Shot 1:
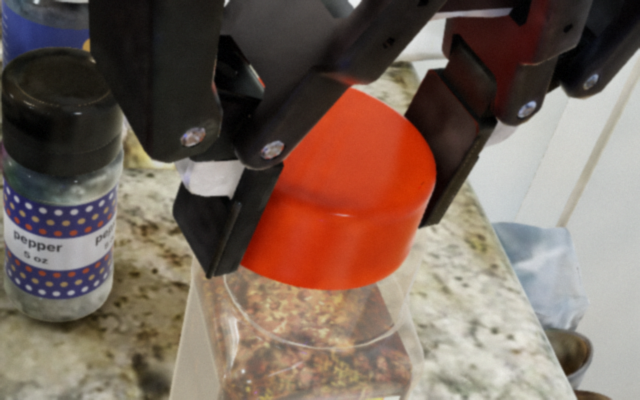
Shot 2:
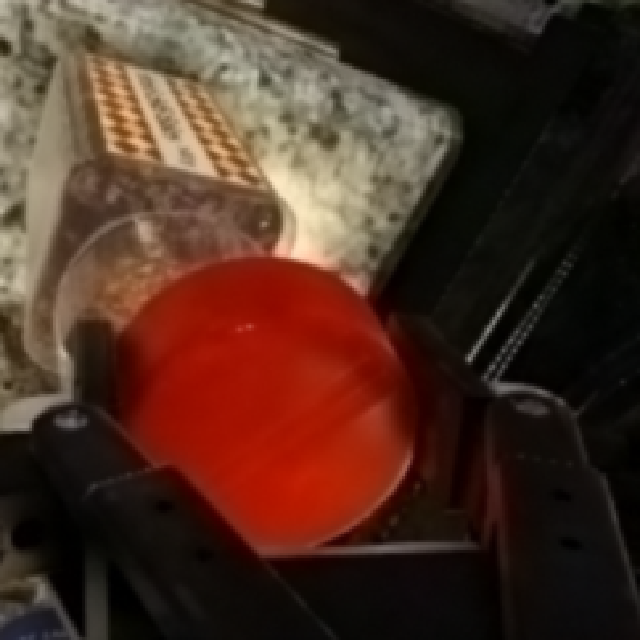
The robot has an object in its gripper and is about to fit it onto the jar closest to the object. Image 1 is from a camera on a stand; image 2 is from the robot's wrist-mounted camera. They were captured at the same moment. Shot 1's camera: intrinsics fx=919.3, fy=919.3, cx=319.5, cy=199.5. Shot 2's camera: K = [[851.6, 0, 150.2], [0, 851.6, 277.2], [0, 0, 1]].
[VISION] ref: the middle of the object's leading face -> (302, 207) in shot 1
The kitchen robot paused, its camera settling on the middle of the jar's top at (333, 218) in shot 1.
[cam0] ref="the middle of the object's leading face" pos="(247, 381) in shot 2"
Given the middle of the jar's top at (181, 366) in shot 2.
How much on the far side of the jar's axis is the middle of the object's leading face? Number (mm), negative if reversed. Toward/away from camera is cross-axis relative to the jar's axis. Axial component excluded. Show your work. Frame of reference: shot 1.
Shot 1: leading end at (302, 207), jar at (333, 218)
Shot 2: leading end at (247, 381), jar at (181, 366)
Let g be the gap along the axis, d the offset away from shot 1's camera, and s the offset to the right in shot 1
s ≈ -8.2 mm
In shot 1 it looks 0.4 mm out along the axis: 0.77 g + 0.64 d + 0.01 s = 0.4
In shot 2 it looks 12.0 mm across the axis (right is positive): -0.84 d - 0.54 s = 12.0
Solving: g = 8.1 mm, d = -9.0 mm
Answer: -9.0

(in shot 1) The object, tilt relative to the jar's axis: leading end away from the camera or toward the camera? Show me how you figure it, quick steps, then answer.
If it were straight, the object would be seen about 50° from end-on
It's seen about 52° from end-on
Its rear end leans 52 - 50 = 2° away from the camera, so its leading end points toward the camera
Answer: toward
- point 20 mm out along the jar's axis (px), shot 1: (349, 158)
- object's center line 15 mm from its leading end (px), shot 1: (317, 160)
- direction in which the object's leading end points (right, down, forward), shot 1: [-0.25, 0.75, 0.61]
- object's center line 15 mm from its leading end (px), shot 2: (261, 427)
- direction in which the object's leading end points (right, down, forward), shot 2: [-0.08, -0.47, 0.88]
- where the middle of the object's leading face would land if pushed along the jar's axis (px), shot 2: (238, 358)
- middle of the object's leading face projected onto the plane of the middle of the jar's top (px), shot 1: (296, 232)
